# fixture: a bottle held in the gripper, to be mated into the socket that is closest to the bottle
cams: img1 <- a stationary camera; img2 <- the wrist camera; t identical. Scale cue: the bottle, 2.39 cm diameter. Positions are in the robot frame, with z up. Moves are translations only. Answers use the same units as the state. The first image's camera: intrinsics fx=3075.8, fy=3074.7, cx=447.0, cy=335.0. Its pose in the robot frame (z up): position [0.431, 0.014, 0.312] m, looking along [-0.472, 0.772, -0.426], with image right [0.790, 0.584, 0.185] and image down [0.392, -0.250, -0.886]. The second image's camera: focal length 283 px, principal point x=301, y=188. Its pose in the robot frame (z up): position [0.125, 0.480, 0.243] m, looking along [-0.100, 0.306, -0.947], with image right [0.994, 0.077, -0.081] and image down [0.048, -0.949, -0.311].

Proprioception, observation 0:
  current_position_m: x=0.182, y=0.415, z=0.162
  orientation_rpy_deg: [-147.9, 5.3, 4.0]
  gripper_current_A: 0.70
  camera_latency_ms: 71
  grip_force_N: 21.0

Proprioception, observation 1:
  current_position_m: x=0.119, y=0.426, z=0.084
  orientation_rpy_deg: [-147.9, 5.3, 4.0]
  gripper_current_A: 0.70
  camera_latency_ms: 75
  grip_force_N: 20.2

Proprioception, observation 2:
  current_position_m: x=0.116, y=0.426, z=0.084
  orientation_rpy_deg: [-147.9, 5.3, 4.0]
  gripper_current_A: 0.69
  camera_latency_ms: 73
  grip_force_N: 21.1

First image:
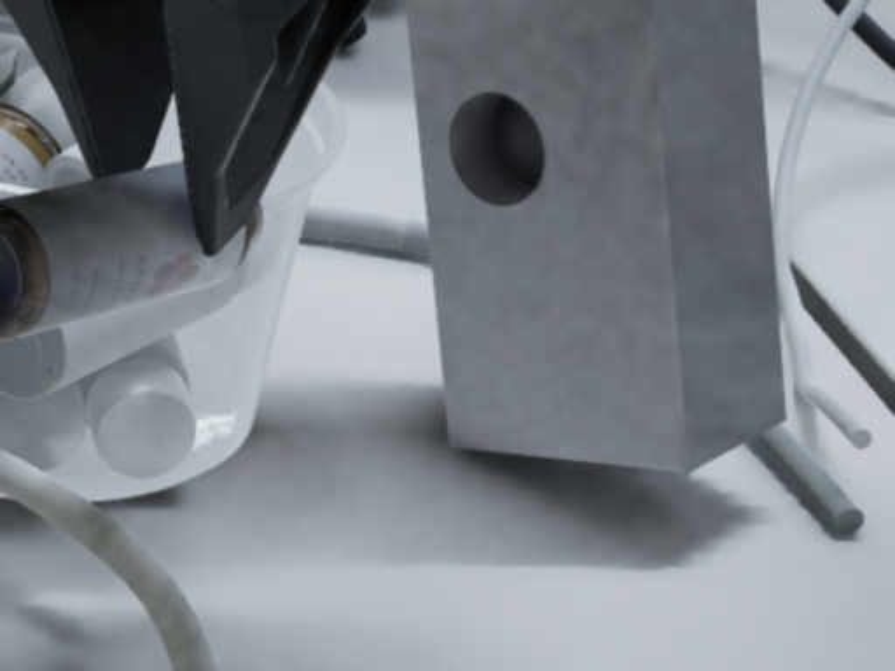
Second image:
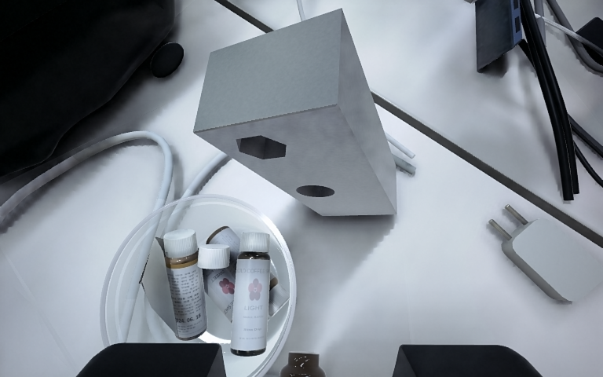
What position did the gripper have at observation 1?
x=0.119, y=0.426, z=0.084

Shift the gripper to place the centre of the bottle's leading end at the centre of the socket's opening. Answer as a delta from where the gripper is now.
x=0.000, y=0.090, z=-0.006
